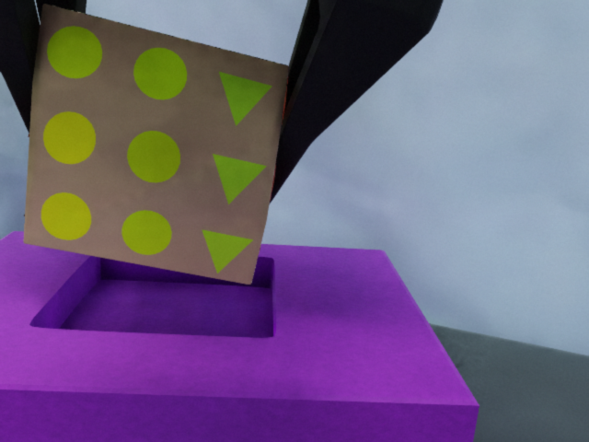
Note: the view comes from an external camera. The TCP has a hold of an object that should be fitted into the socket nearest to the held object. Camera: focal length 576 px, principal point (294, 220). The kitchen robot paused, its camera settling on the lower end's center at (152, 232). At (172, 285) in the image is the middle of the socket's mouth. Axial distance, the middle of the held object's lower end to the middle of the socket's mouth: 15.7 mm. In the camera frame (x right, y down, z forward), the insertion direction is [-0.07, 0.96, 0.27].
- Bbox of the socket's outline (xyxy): [24, 247, 277, 338]
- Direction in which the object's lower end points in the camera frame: [-0.24, 0.94, 0.24]
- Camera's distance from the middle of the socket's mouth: 17.8 cm
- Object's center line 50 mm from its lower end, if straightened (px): (153, 58)
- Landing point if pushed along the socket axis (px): (152, 282)
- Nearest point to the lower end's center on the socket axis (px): (172, 236)
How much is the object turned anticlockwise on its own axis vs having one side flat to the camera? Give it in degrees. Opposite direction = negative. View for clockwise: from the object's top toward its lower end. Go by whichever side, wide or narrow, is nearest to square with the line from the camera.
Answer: -3.1
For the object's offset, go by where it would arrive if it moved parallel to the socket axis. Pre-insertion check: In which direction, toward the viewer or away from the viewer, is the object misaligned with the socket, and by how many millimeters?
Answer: Away from the viewer, 3.2 mm
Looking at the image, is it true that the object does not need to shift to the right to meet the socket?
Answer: No
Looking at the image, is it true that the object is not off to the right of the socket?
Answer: Yes
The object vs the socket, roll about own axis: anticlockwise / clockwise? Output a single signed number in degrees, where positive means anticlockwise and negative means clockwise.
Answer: 4.3
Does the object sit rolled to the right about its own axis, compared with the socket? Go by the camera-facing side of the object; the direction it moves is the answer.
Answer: Yes
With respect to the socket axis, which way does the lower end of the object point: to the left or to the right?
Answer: Left
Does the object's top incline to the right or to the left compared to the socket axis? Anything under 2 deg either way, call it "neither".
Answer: Right
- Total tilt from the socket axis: 9.9 deg
